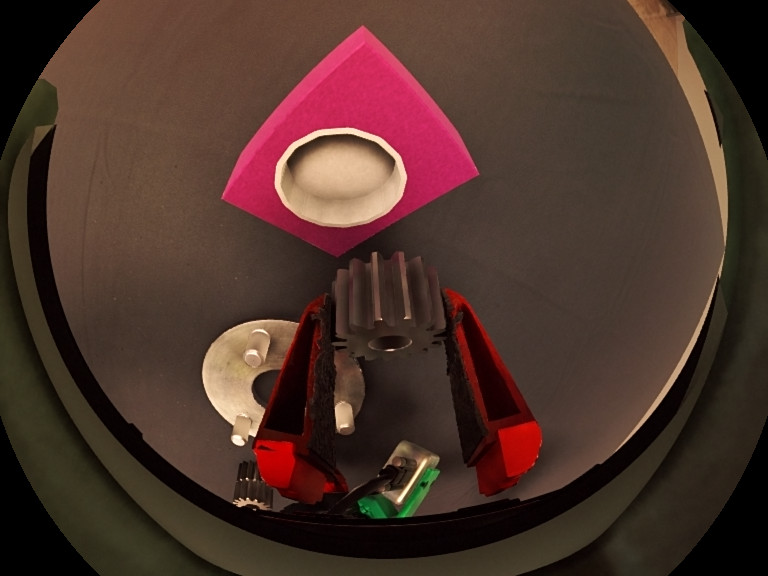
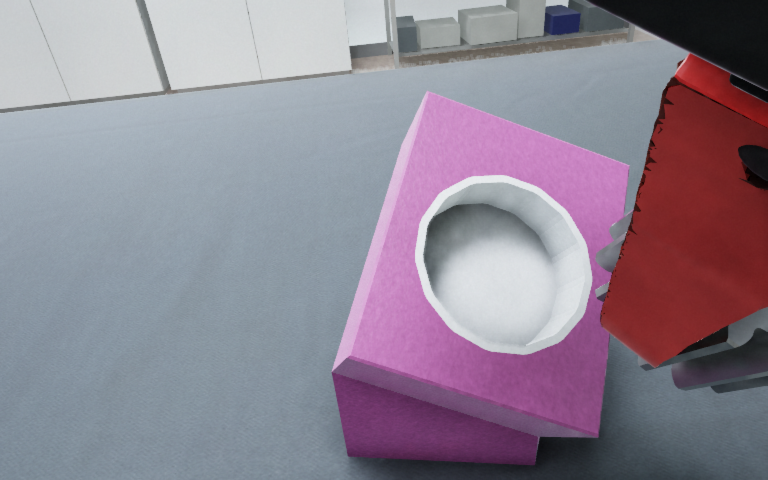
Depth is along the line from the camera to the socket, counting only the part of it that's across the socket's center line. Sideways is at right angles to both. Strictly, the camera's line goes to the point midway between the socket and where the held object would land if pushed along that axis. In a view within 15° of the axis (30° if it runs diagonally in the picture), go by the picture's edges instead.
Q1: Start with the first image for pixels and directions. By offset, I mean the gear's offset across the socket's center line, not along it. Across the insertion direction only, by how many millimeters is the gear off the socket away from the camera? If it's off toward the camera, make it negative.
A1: +27.6 mm

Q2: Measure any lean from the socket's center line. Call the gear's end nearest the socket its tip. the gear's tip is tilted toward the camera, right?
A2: no

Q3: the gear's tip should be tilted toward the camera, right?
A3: yes

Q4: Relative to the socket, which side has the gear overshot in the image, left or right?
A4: Right

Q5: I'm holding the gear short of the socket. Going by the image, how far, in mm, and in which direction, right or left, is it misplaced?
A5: 15.8 mm, right

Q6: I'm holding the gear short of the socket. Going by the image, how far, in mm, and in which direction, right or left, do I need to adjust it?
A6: 15.8 mm, left
